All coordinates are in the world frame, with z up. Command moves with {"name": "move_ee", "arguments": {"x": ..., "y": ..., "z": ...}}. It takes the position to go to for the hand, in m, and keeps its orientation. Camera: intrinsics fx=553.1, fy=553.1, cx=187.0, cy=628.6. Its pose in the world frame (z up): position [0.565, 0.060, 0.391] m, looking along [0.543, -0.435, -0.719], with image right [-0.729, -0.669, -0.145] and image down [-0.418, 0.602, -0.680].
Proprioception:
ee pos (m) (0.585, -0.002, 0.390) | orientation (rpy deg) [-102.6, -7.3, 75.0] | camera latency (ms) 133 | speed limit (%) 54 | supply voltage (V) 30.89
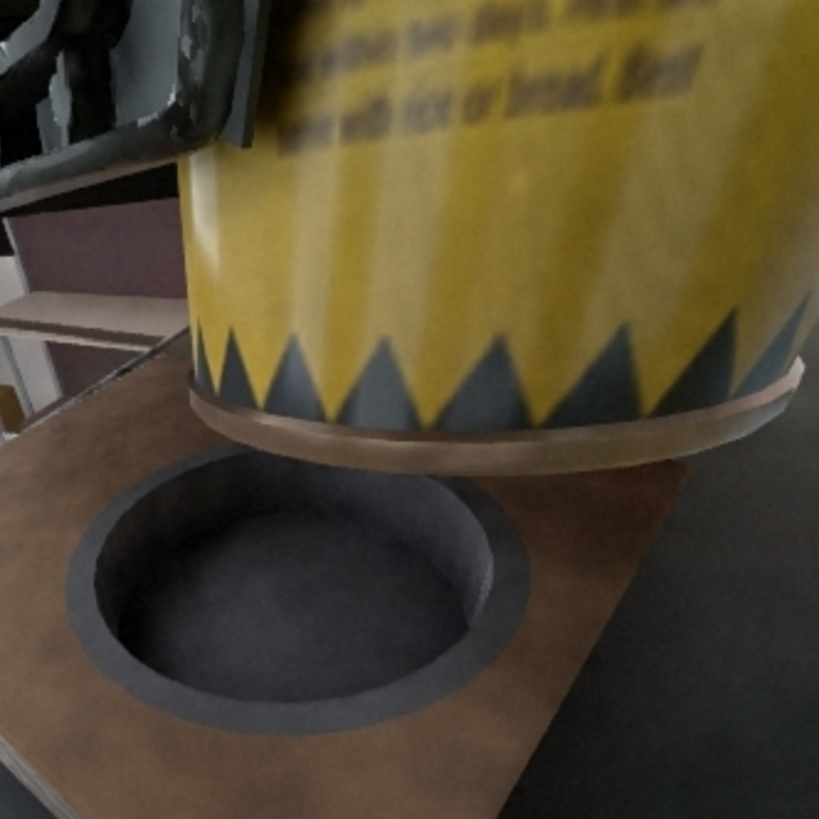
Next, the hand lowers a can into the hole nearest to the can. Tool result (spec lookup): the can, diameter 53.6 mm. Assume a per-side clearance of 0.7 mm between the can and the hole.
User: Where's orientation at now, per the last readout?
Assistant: [-102.6, -7.3, 75.0]
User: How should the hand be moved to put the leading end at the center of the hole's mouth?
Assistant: {"name": "move_ee", "arguments": {"x": 0.600, "y": 0.007, "z": 0.367}}
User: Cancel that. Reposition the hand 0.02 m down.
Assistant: {"name": "move_ee", "arguments": {"x": 0.585, "y": -0.002, "z": 0.370}}
